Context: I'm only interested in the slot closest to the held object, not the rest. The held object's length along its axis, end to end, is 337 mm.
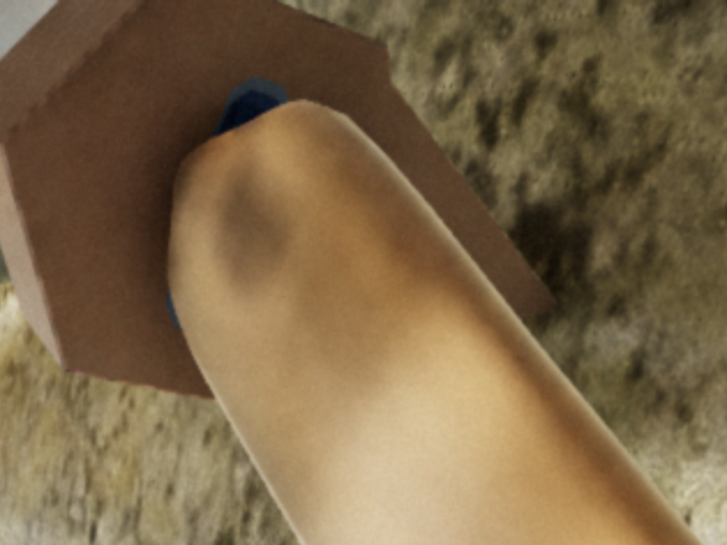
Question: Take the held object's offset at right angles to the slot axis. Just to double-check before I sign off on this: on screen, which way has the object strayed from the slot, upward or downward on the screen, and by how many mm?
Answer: Upward, 3.8 mm
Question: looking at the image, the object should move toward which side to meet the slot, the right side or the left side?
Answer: the right side
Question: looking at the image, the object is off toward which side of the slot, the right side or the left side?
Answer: the left side
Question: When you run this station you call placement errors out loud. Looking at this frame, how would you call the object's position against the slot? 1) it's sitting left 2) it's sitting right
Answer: 1
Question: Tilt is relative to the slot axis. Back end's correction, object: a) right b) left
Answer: a
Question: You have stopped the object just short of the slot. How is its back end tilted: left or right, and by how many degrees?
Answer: Left, 6.8°
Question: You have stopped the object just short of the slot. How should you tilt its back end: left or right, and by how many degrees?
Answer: Right, 6.8°
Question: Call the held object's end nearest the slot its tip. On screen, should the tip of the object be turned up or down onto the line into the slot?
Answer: down
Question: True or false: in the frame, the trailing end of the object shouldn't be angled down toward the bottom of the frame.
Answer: True
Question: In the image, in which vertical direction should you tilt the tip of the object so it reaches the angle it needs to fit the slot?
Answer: Down
